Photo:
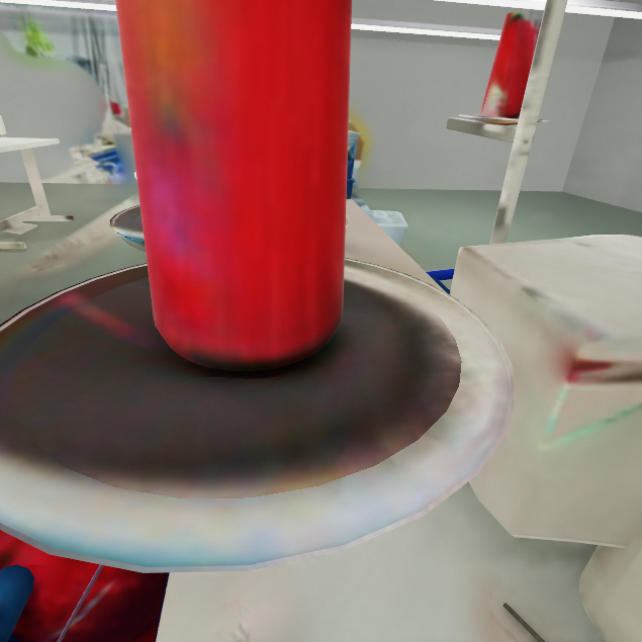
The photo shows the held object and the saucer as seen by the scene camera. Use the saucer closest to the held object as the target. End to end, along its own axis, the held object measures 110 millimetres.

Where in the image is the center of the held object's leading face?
(252, 318)
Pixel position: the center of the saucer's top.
(255, 327)
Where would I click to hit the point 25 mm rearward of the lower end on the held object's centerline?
(248, 225)
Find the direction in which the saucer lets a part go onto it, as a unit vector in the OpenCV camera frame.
[-0.04, 0.89, 0.46]
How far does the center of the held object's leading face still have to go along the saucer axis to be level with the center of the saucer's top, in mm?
4.3 mm
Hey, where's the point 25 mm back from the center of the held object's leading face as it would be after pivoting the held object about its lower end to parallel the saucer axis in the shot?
(247, 223)
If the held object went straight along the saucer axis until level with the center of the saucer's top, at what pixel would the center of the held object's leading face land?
(253, 332)
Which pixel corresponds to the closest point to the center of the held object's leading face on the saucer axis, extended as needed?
(255, 313)
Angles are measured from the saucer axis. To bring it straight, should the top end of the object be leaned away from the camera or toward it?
Lean it 4 degrees away from the camera.
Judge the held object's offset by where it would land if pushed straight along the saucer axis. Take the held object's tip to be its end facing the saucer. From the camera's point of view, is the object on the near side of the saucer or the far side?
The near side.
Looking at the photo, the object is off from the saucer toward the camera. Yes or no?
Yes
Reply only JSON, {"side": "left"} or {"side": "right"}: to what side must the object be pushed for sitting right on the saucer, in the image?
{"side": "right"}
